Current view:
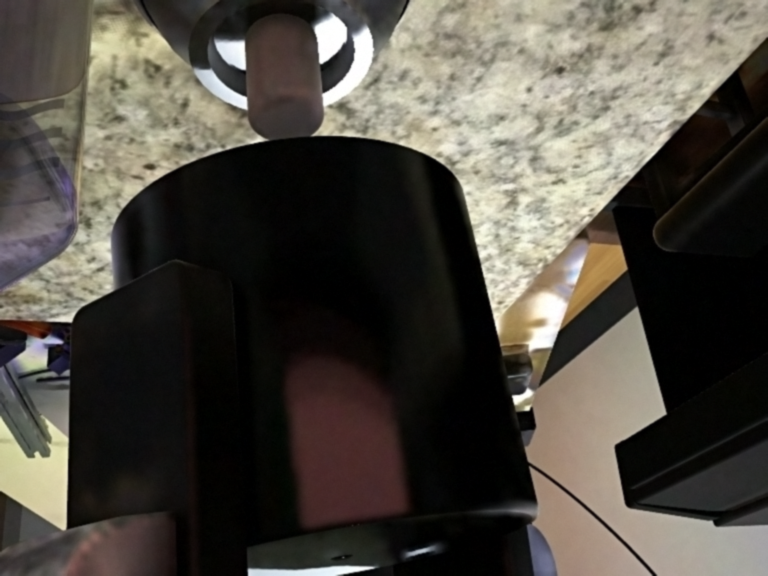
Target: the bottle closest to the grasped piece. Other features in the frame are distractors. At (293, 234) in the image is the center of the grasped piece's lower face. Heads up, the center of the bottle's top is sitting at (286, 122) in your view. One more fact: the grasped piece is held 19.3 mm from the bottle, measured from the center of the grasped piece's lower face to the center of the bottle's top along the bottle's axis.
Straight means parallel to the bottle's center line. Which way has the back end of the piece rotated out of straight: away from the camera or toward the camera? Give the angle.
Away from the camera, 4°

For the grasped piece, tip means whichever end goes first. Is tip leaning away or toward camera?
toward

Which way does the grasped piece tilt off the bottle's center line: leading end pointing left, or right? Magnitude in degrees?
Left, 4°

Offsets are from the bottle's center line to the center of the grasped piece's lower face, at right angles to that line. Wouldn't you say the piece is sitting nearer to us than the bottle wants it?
No

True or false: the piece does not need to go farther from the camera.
True

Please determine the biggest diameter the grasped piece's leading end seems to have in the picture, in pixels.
355 px

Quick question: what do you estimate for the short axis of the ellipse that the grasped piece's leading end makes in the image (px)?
165 px

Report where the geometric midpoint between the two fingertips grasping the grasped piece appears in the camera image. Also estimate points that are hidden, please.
(312, 316)

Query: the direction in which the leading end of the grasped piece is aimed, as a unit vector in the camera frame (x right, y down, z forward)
[-0.17, -0.91, 0.39]

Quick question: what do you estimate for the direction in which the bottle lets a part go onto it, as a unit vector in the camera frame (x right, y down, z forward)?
[-0.10, -0.88, 0.46]

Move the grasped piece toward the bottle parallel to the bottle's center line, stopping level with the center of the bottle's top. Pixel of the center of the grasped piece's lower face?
(286, 130)

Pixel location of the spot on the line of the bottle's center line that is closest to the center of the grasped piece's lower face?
(293, 227)

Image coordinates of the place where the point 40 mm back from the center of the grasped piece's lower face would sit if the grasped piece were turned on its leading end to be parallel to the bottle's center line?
(311, 503)
